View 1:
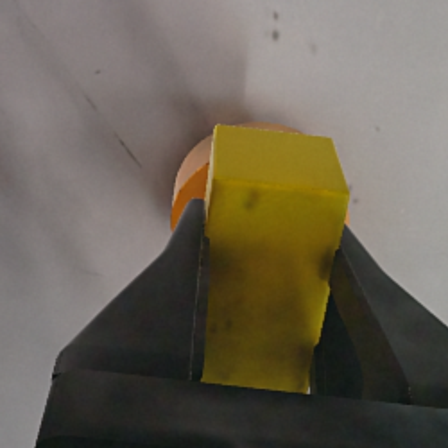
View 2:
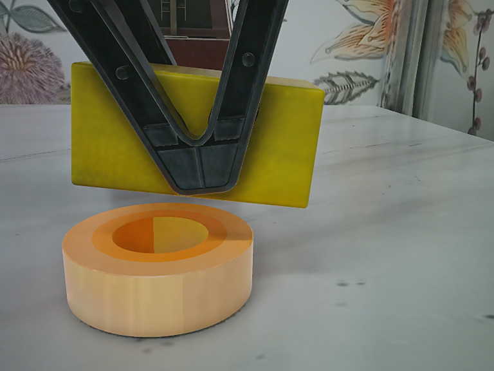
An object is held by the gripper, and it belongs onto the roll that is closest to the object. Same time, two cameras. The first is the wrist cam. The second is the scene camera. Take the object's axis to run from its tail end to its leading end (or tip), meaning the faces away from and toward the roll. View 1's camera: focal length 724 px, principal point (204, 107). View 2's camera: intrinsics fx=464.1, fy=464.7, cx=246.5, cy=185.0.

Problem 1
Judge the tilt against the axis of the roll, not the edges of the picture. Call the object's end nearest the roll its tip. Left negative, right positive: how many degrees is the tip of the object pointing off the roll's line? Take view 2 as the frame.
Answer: -5°
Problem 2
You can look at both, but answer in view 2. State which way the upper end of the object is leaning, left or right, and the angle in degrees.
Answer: Right, 5 degrees
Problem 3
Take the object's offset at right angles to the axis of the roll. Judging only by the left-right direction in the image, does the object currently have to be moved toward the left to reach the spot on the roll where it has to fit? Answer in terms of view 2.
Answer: Yes
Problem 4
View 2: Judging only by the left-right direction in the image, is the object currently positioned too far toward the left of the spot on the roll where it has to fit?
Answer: No
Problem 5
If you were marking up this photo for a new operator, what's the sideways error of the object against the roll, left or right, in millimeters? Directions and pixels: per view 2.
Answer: Right, 9.8 mm
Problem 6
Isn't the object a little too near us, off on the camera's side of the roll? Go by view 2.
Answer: No
